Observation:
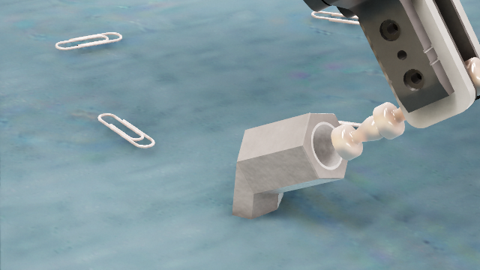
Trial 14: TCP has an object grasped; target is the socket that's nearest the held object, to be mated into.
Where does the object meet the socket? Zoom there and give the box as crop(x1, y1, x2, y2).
crop(280, 60, 440, 220)
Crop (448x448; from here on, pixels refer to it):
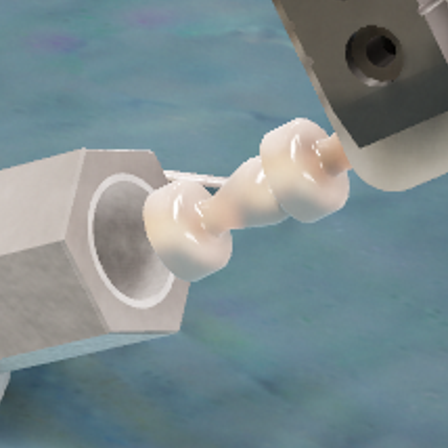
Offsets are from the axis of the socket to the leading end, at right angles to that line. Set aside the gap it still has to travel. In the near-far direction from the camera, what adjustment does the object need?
Move it farther from the camera.
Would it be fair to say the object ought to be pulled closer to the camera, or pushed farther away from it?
pushed
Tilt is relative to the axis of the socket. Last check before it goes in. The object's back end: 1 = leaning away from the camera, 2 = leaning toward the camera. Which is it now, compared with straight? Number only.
1
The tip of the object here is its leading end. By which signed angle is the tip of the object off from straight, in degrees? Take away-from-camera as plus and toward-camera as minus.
-11°
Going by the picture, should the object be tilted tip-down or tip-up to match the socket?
tip-up
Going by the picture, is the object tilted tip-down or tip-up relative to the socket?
tip-down
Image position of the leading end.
[170, 239]
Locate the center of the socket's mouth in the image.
[132, 240]
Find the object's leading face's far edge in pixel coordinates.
[192, 235]
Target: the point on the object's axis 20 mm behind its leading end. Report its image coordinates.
[316, 164]
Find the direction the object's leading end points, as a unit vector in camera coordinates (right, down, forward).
[-0.77, 0.41, 0.49]
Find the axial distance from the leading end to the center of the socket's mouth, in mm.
5.9 mm
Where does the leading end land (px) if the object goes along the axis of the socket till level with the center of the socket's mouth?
[130, 248]
